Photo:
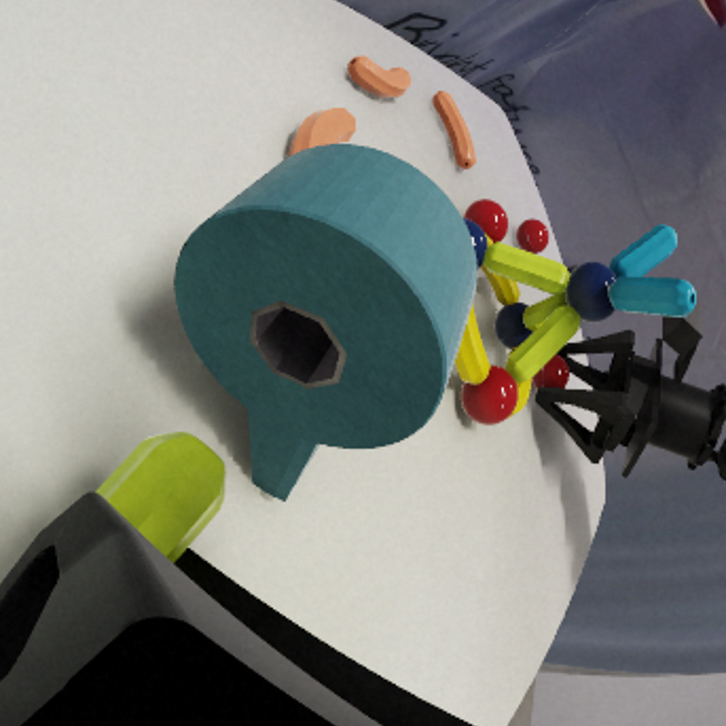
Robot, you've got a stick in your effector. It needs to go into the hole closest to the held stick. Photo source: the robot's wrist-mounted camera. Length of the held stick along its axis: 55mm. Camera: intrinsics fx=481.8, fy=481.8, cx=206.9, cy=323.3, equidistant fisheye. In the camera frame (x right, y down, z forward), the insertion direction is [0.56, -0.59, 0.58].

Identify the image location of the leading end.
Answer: [204, 448]

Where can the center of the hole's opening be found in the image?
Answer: [295, 347]

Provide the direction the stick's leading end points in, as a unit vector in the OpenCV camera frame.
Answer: [0.64, -0.69, 0.35]

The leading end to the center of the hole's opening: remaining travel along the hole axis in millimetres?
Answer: 29.5 mm

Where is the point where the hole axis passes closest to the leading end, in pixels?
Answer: [220, 448]

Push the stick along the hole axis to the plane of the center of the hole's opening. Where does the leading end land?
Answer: [279, 351]

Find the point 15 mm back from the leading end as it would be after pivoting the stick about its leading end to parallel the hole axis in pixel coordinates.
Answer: [156, 508]

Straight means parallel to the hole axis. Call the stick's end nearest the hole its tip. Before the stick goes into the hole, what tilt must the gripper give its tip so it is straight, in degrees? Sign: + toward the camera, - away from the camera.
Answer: -15°

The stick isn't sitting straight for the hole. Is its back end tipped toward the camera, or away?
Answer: Away

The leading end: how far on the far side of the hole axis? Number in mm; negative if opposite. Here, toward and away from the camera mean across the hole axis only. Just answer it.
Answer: 4.5
